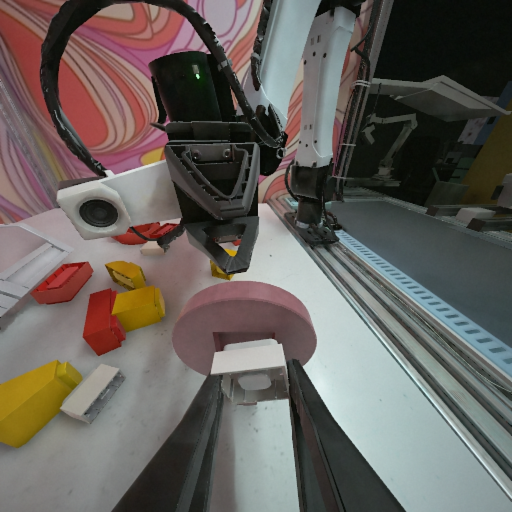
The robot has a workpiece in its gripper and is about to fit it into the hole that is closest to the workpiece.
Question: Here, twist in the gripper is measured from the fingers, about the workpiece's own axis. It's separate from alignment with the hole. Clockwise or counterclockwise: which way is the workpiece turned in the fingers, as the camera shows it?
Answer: counterclockwise
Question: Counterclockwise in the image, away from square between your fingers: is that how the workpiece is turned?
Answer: Yes
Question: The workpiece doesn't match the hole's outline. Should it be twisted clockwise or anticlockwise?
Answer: clockwise
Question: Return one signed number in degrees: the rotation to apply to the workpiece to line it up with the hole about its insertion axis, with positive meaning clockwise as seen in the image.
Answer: 12
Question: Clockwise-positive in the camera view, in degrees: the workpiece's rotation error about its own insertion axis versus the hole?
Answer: -12°
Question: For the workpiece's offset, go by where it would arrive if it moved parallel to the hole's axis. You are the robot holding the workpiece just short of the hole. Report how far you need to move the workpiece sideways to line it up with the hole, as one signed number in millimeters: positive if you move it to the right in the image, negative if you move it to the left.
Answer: -6 mm
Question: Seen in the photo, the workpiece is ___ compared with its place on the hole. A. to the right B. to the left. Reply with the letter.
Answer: A
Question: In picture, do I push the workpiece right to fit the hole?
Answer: No
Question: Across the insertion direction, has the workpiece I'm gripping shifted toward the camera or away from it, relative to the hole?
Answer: It has shifted toward the camera.
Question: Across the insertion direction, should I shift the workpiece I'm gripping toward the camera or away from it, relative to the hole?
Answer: I should shift it away from the camera.
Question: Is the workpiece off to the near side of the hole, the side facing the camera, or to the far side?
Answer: near
